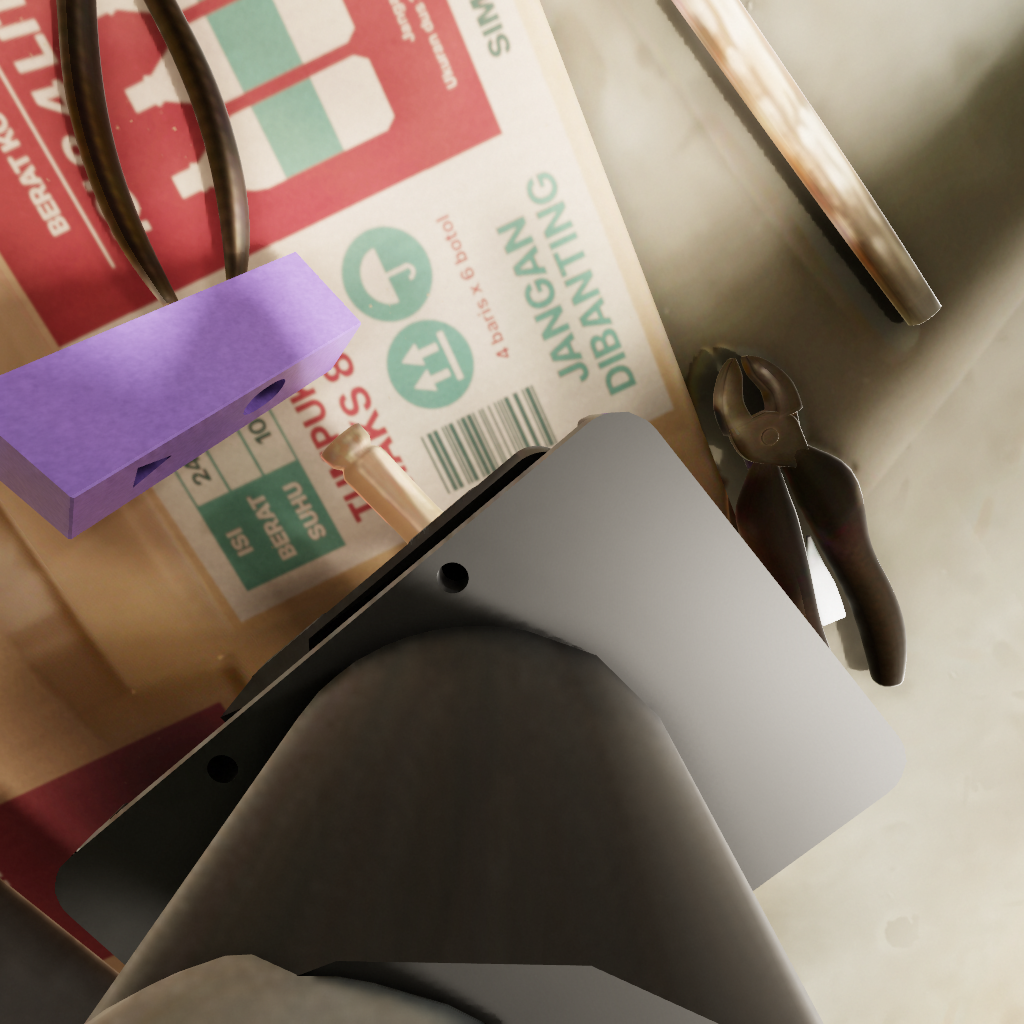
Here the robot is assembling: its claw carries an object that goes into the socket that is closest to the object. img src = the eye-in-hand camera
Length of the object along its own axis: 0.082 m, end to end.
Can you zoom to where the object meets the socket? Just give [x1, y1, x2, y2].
[180, 330, 430, 580]
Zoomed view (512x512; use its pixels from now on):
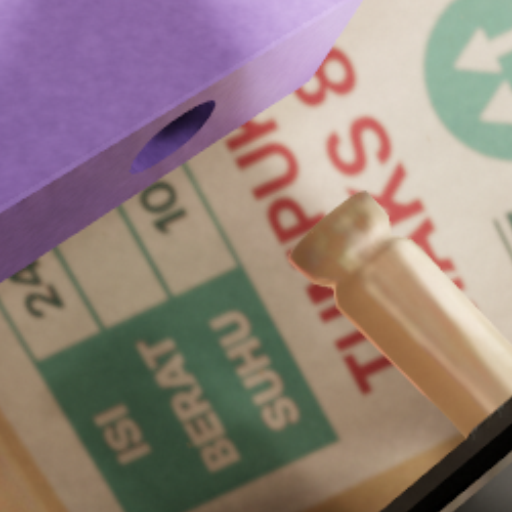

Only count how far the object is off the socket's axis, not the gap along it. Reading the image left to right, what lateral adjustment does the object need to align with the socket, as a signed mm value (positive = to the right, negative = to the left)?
-6.7 mm

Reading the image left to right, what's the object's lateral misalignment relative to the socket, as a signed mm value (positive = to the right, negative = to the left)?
+6.7 mm

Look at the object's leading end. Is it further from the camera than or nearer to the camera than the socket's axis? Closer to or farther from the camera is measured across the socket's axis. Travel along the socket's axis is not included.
nearer

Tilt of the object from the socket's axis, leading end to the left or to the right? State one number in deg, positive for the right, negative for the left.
+0.2
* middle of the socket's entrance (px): (173, 137)
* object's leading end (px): (324, 222)
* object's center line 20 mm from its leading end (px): (423, 323)
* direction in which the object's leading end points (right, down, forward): [-0.67, -0.72, -0.20]
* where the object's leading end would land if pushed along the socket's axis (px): (202, 98)
